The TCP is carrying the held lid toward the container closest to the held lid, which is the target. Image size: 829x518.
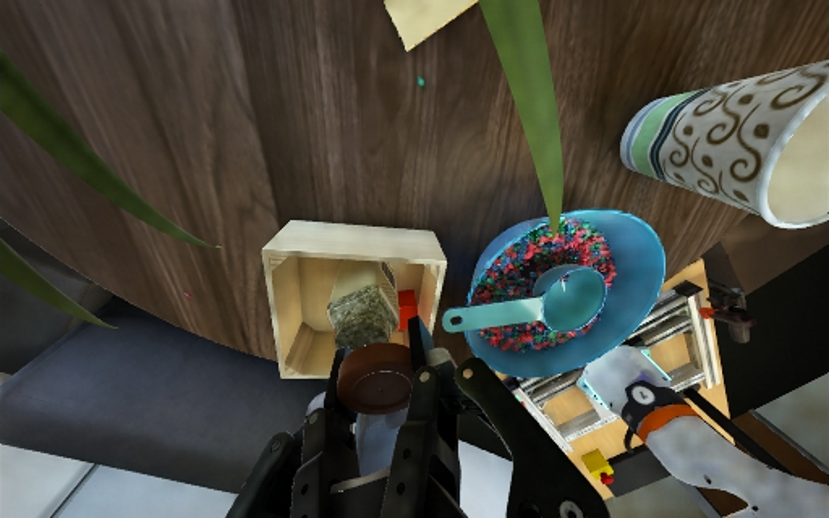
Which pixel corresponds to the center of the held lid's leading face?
[381, 370]
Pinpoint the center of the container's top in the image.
[362, 344]
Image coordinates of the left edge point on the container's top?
[332, 344]
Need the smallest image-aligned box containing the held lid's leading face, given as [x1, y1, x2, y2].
[339, 341, 423, 396]
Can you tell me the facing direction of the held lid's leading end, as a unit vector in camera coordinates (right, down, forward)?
[-0.12, -0.51, 0.85]
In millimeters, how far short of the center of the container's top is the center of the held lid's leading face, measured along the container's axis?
27.9 mm
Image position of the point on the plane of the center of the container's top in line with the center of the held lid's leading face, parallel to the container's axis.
[382, 334]
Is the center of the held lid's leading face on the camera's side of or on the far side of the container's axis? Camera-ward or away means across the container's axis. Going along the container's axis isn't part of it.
Camera's side
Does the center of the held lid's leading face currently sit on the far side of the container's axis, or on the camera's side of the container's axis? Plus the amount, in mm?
9.1 mm to the camera's side
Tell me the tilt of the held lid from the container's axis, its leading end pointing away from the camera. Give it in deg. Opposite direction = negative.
-3
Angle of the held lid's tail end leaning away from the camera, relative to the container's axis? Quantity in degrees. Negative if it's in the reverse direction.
+3
